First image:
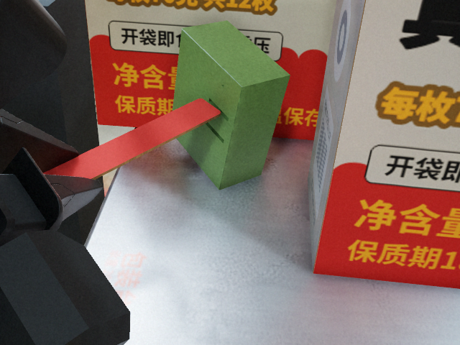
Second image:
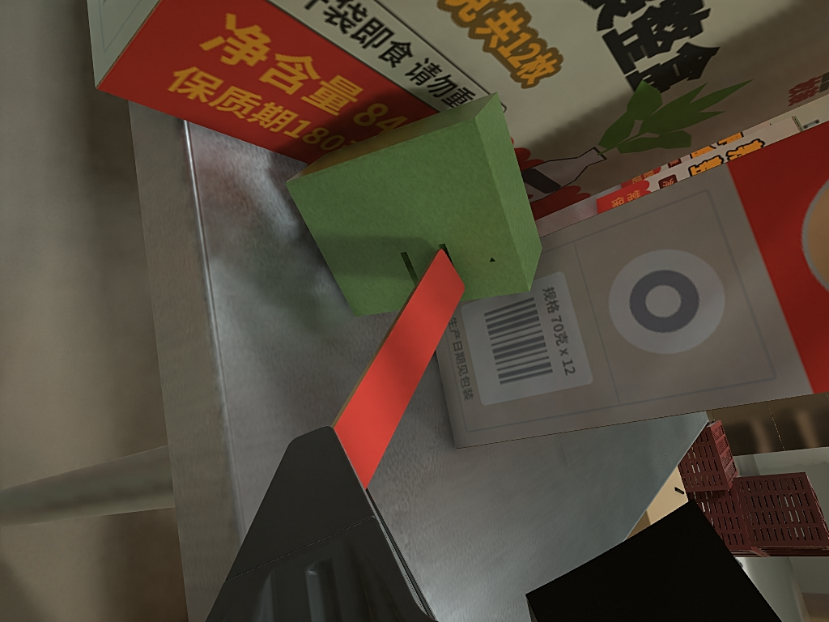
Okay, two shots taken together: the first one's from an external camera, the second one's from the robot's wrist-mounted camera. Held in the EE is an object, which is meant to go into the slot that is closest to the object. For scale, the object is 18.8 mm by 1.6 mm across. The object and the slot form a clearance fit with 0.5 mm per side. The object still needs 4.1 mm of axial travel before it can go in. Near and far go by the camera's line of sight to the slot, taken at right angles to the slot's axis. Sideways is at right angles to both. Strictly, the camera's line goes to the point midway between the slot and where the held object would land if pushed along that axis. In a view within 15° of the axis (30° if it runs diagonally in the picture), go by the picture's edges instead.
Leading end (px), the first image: [211, 106]
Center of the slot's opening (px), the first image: [218, 109]
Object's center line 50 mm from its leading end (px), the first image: [135, 143]
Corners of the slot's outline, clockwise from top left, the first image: [209, 97], [228, 118], [227, 121], [208, 101]
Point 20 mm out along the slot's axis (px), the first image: [188, 117]
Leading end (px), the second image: [452, 268]
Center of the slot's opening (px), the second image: [450, 267]
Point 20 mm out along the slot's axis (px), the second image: [434, 297]
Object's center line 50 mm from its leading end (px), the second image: [394, 374]
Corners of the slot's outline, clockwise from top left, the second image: [438, 244], [444, 243], [462, 289], [456, 290]
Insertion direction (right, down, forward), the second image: [0.33, -0.57, 0.75]
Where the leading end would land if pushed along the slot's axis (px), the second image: [455, 262]
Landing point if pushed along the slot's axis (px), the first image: [217, 104]
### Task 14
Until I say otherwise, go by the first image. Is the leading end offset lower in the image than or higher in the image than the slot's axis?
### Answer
Higher
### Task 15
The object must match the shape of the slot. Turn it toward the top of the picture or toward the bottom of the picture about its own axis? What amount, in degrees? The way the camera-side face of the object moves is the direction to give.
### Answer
Down, 6 degrees
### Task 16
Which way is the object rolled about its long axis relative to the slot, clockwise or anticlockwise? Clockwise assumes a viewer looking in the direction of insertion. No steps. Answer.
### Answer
Anticlockwise
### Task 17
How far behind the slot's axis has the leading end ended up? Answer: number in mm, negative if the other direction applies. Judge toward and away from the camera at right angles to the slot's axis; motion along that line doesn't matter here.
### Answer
0
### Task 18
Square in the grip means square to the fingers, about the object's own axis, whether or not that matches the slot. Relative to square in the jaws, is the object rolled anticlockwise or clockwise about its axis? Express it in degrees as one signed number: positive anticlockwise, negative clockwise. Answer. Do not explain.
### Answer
19
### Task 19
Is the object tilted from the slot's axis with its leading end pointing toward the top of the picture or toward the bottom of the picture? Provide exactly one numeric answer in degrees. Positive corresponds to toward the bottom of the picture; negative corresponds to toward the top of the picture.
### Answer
-10
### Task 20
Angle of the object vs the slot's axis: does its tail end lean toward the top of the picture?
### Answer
No
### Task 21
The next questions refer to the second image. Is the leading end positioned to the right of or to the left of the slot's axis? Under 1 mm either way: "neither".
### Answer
neither
